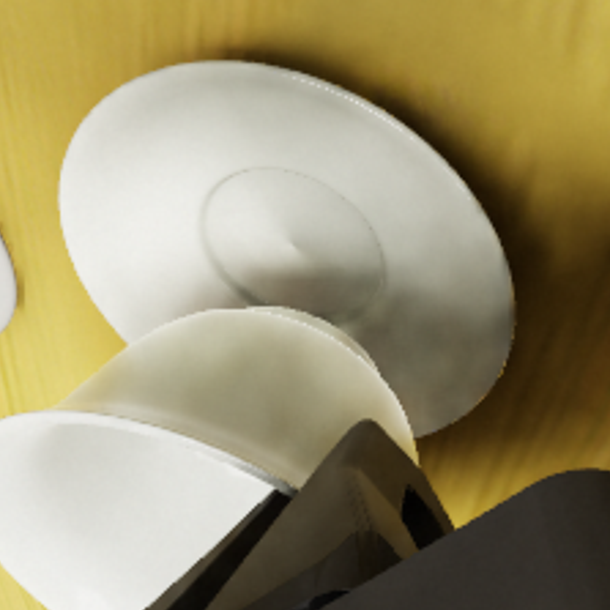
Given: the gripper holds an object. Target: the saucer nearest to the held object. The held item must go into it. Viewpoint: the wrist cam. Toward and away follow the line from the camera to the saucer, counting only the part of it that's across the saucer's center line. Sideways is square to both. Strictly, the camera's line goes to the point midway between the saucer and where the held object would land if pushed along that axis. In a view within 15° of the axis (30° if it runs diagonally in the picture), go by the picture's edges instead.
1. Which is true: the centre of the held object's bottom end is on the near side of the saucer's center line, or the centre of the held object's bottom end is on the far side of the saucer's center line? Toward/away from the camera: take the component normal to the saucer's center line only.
far side

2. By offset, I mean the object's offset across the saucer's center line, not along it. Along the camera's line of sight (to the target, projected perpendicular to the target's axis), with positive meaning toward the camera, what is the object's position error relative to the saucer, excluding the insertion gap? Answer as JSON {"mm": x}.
{"mm": -13.6}

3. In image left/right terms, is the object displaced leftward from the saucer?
No

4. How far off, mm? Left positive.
-13.1 mm

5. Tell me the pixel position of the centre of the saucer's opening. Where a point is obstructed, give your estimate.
[270, 281]

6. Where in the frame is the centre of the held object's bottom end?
[296, 375]

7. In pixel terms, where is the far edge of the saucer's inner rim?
[211, 399]

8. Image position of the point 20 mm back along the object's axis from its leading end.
[258, 451]

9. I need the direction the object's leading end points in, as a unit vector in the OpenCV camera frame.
[0.34, -0.77, 0.54]

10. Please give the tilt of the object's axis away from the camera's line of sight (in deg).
51

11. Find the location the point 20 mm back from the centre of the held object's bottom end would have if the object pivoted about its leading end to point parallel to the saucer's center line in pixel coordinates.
[256, 451]

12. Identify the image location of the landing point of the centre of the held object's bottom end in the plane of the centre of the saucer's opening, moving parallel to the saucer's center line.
[307, 355]

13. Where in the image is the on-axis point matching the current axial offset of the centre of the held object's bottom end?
[258, 301]
